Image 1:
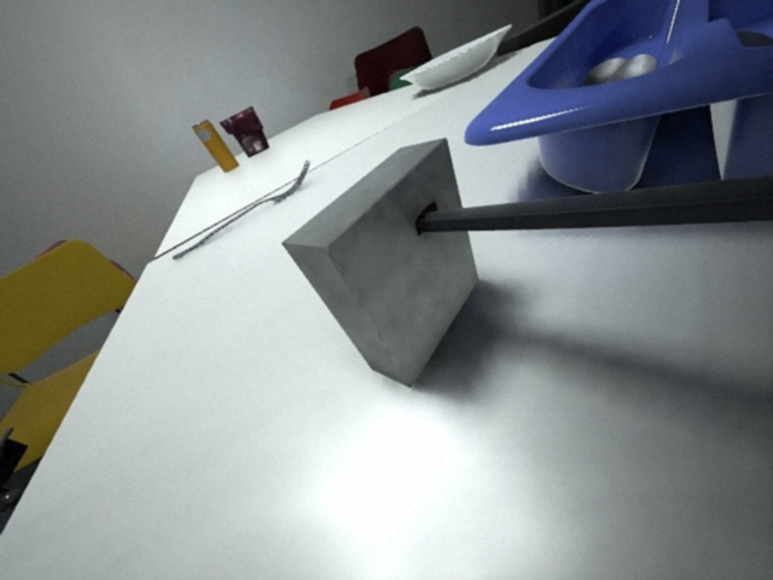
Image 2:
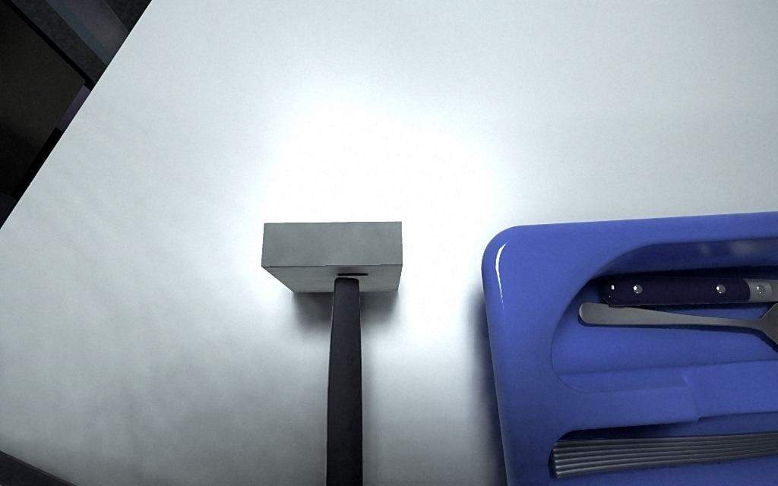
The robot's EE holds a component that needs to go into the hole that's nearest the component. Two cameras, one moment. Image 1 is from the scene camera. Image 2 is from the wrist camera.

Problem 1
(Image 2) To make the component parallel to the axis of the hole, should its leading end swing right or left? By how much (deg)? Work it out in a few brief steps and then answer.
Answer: Leading end at [346, 277]
50 mm back along its center line: [344, 411]
If it were straight, that would be at [345, 411]
The difference has a component of 0.7 px left
At about 2.76 px/mm, that's 0.7 / 2.76 = 0.3 mm
Its rear end leans asin(0.3 / 50) = 0° that way
Answer: 0°
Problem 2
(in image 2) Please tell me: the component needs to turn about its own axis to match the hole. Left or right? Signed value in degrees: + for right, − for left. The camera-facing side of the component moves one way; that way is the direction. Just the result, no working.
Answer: -16
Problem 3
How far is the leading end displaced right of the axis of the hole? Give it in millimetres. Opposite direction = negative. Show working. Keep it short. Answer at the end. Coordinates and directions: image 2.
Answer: Leading end at [346, 277], hole at [352, 274]
Gap along the axis ≈ 1.4 mm
Pushed straight in, it lands at [346, 274]
Its miss has a component of 5.6 px left
Scale that way ≈ 2.49 px/mm
Offset = 5.6 / 2.49 = 2.2 mm
Answer: -2.2
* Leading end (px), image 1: [426, 220]
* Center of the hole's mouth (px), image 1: [426, 217]
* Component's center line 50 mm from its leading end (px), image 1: [692, 199]
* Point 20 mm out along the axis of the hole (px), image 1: [496, 216]
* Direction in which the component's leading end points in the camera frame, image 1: [-0.71, -0.11, 0.69]
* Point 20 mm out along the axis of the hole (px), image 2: [352, 324]
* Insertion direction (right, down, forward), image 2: [-0.02, -0.96, 0.28]
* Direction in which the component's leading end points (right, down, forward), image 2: [-0.02, -0.94, 0.35]
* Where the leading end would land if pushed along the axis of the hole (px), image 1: [422, 220]
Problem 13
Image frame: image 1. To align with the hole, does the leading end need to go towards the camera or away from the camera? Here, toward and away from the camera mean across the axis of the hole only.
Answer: Away
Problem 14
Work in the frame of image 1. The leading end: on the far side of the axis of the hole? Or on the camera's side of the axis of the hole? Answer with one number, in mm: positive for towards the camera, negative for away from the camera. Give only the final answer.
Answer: 2.0
